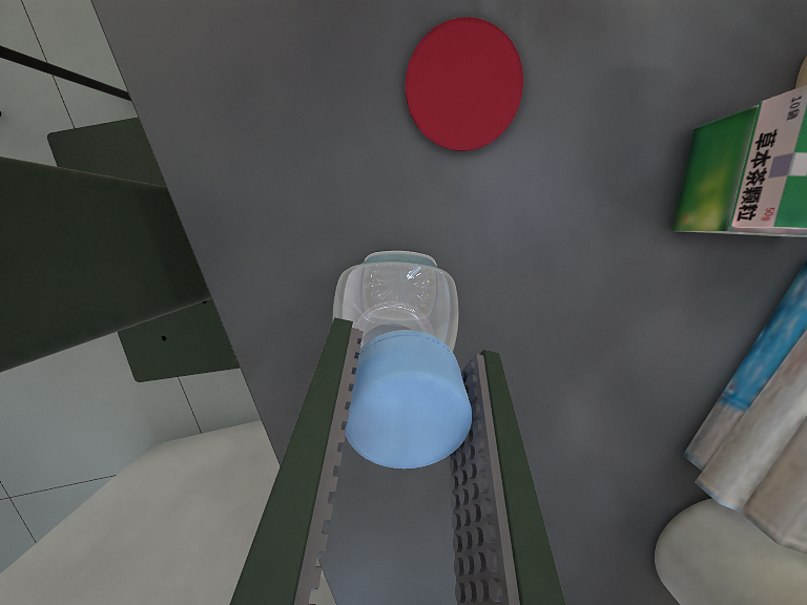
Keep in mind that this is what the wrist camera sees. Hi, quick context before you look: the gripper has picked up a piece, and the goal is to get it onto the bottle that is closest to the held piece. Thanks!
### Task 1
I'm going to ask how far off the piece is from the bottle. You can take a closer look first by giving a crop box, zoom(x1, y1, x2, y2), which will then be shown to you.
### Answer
zoom(260, 220, 500, 460)
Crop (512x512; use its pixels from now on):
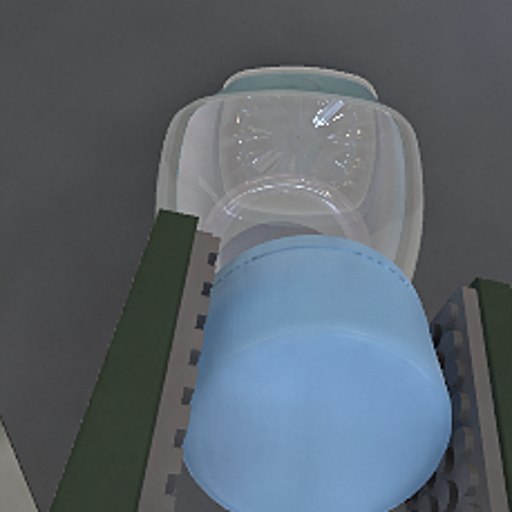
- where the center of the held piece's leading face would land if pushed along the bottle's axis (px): (308, 245)
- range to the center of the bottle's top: 13.2 cm
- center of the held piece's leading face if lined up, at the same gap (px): (274, 352)
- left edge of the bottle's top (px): (195, 254)
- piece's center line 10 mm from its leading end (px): (312, 385)
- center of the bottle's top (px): (284, 259)
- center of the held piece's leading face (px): (307, 333)
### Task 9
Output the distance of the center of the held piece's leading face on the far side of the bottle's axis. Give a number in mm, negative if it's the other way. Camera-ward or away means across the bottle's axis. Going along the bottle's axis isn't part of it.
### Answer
-3
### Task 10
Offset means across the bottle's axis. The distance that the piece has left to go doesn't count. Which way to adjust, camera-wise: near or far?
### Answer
Far.
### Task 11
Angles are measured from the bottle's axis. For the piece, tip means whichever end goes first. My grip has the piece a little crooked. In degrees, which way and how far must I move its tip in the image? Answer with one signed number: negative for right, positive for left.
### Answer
-4°
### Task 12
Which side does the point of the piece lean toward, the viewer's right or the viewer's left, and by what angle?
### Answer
The viewer's left, 4°
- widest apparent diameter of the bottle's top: 177 px
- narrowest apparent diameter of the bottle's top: 164 px
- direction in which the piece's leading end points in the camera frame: [-0.05, -0.43, 0.90]
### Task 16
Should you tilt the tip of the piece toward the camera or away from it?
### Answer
away
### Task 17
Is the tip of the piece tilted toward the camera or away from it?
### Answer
toward
